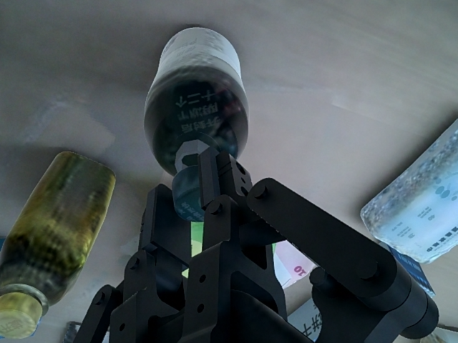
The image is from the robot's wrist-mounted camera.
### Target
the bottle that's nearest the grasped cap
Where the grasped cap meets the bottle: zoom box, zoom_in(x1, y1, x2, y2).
zoom_in(140, 90, 260, 210)
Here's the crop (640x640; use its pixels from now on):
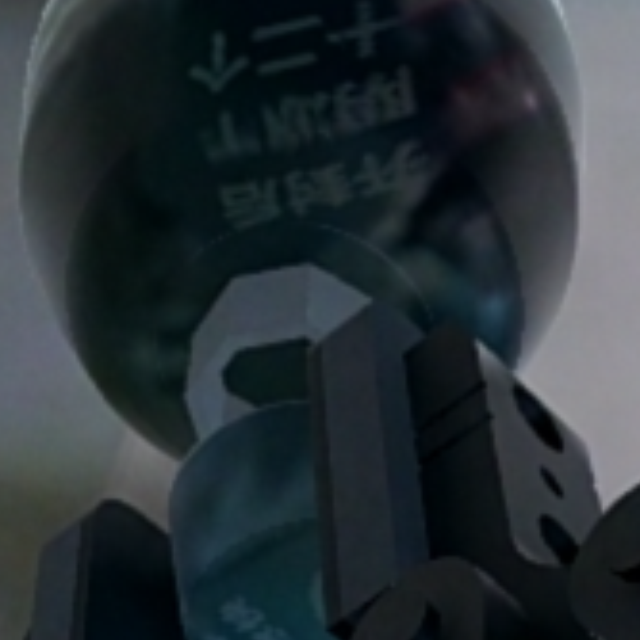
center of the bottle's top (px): [289, 412]
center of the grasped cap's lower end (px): [308, 496]
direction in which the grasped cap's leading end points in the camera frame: [-0.17, -0.65, 0.74]
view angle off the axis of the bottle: 32°
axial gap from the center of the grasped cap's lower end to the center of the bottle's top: 1.85 cm
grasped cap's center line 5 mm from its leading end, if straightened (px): [307, 529]
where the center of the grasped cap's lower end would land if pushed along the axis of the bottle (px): [313, 387]
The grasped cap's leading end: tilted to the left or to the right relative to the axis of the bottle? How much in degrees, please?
left, 8°
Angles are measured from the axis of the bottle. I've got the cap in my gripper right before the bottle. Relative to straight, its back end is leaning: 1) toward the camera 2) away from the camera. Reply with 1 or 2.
2
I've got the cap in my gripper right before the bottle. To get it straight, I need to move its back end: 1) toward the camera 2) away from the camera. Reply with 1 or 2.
1
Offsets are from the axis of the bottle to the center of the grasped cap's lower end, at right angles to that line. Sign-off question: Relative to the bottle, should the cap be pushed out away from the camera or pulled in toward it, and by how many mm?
Out away from the camera, 2.9 mm
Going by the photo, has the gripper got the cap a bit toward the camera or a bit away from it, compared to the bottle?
A bit toward the camera, 2.9 mm.
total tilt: 12°
